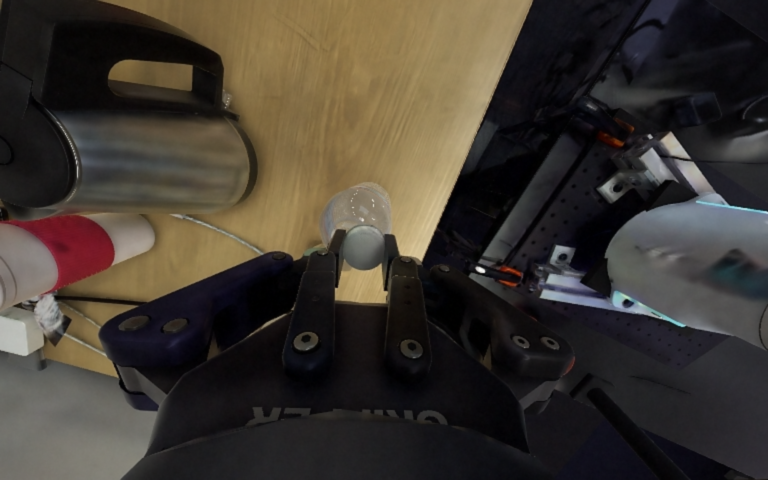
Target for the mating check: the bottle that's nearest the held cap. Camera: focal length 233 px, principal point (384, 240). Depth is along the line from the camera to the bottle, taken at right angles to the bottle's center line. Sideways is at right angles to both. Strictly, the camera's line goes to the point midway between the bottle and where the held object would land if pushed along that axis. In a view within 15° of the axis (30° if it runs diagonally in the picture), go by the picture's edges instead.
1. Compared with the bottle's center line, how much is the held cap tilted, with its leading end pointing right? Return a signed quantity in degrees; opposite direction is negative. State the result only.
-5
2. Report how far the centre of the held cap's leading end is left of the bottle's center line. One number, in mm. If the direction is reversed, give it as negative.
-12.2
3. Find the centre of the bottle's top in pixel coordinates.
(346, 241)
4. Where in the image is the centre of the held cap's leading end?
(364, 244)
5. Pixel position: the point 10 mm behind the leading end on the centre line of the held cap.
(364, 249)
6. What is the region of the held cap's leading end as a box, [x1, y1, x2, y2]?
[342, 223, 385, 264]
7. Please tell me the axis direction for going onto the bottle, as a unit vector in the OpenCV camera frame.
[0.02, -0.29, 0.96]
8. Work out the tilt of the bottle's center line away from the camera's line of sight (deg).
20°
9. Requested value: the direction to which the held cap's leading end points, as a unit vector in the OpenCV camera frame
[-0.07, -0.31, 0.95]
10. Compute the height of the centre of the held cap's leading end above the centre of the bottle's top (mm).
6.3 mm
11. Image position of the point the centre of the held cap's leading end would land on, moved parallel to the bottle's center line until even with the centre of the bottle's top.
(365, 241)
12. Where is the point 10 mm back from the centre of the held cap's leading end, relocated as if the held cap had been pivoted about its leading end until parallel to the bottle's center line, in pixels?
(362, 249)
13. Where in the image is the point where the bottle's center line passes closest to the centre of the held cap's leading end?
(344, 243)
